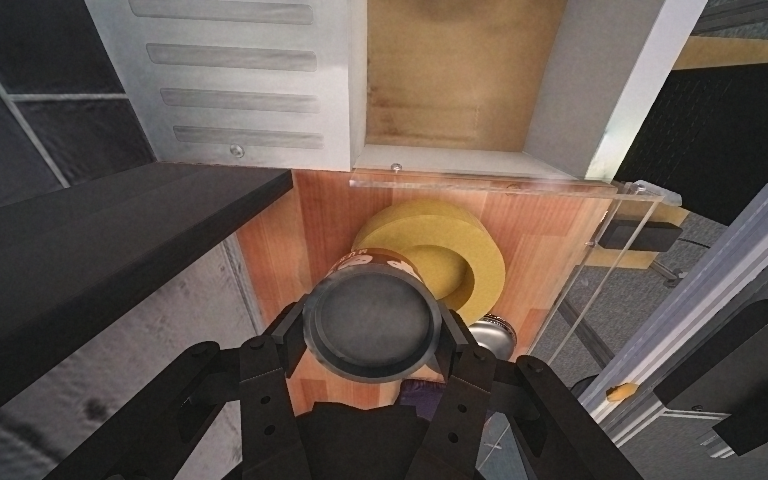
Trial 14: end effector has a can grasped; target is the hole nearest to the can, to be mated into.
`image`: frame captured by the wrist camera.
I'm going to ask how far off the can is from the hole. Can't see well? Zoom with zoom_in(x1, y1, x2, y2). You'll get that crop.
zoom_in(130, 70, 500, 440)
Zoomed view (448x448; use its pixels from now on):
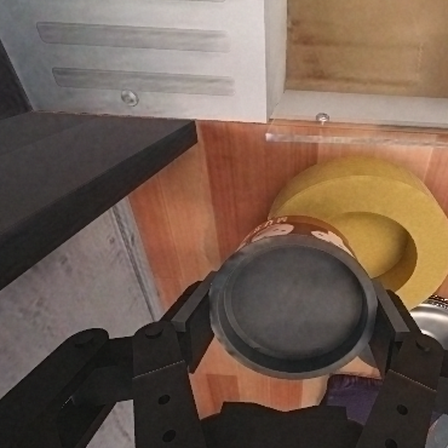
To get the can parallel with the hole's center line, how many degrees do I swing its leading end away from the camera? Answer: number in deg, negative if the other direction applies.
-14
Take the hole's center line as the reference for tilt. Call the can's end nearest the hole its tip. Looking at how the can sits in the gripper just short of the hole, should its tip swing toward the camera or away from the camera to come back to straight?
Its tip should swing 14° toward the camera.
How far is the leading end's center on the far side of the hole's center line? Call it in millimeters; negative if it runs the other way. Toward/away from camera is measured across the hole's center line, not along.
-7.1
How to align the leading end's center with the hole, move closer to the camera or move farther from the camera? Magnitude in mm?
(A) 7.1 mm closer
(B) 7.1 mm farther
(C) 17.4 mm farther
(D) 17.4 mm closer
B
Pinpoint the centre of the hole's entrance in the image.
[355, 262]
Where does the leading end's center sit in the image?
[296, 273]
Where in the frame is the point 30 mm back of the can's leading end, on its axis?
[292, 312]
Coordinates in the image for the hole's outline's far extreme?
[353, 304]
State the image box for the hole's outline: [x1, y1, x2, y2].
[294, 211, 417, 304]
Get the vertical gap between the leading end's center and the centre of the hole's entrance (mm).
15.2 mm
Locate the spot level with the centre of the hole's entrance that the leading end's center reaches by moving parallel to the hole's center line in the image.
[298, 253]
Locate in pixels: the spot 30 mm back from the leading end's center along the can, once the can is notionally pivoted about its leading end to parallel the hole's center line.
[290, 325]
